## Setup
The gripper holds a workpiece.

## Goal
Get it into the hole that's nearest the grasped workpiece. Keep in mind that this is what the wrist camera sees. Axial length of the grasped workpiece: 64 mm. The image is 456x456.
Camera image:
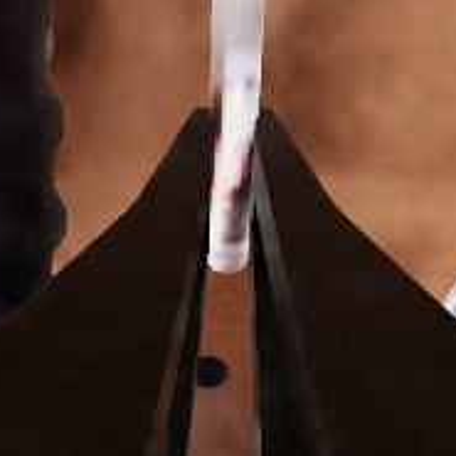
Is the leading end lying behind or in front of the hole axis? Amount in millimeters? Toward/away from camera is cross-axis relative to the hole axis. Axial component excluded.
8.8 mm behind
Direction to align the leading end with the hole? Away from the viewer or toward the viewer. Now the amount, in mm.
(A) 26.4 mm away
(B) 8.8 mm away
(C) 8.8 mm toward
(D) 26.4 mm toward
C
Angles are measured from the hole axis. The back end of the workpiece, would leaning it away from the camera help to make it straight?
Yes
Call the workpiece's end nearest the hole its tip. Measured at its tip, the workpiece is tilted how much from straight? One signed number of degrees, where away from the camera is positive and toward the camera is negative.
+6°
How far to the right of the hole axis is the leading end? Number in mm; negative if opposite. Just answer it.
2.2
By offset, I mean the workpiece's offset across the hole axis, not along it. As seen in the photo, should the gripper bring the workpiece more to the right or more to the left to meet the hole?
It should bring it more to the left.
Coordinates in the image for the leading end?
[227, 261]
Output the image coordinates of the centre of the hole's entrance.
[207, 371]
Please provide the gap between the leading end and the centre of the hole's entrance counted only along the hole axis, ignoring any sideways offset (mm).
25.4
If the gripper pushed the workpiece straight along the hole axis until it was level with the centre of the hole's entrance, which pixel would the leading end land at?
[220, 340]
